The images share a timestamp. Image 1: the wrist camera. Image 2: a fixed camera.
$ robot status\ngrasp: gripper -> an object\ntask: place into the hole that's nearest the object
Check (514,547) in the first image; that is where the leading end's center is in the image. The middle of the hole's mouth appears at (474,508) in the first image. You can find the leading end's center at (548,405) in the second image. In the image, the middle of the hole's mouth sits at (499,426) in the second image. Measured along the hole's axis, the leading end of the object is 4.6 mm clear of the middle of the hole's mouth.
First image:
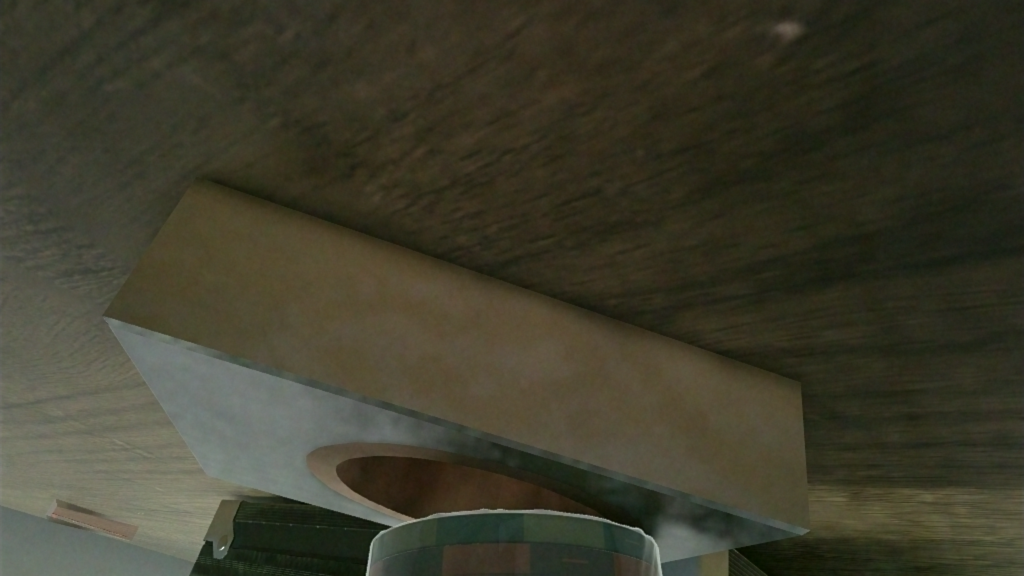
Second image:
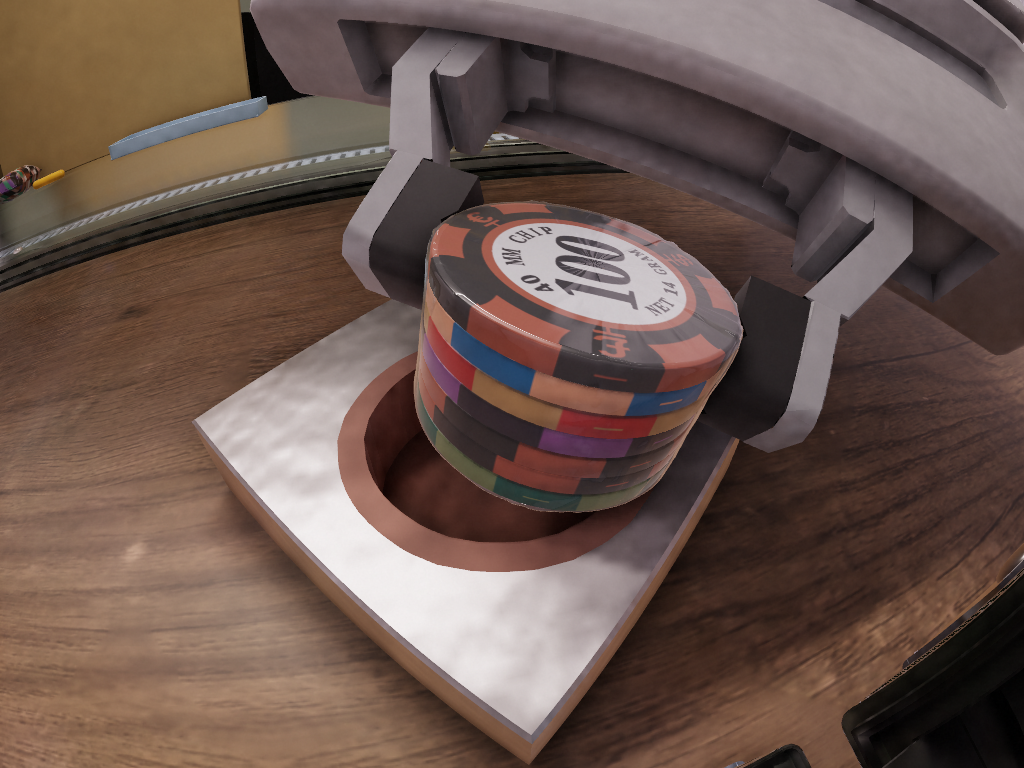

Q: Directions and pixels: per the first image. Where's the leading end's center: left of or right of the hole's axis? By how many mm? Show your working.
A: Leading end at (514,547), hole at (474,508)
Gap along the axis ≈ 4.6 mm
Pushed straight in, it lands at (520,514)
Its miss has a component of 46.3 px right
Scale that way ≈ 6.58 px/mm
Offset = 46.3 / 6.58 = 7.0 mm
Final answer: Right, 7.0 mm
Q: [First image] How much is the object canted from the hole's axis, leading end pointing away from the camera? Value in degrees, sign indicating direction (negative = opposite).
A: 4
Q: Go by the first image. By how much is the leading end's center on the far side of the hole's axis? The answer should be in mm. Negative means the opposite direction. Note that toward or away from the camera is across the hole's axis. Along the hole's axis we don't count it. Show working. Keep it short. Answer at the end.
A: The first image: leading end at (514,547), hole at (474,508)
The second image: leading end at (548,405), hole at (499,426)
Let g be the gap along the axis, d the offset away from the first image's camera, and s the offset to the right in the first image
s ≈ 7.0 mm
In the first image it looks 3.8 mm out along the axis: 0.98 g + 0.21 d - 0.01 s = 3.8
In the second image it looks 2.8 mm out along the axis: 0.72 g - 0.62 d - 0.33 s = 2.8
Solving: g = 4.6 mm, d = -2.9 mm
Final answer: -2.9
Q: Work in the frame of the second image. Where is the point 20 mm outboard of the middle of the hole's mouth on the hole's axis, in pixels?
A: (495,319)
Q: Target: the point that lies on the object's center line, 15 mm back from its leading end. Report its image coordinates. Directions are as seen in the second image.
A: (573,326)
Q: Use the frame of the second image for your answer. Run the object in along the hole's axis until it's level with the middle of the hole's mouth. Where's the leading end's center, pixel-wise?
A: (547,426)
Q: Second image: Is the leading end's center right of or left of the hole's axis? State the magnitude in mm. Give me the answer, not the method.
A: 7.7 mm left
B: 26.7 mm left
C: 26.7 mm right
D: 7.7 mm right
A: D
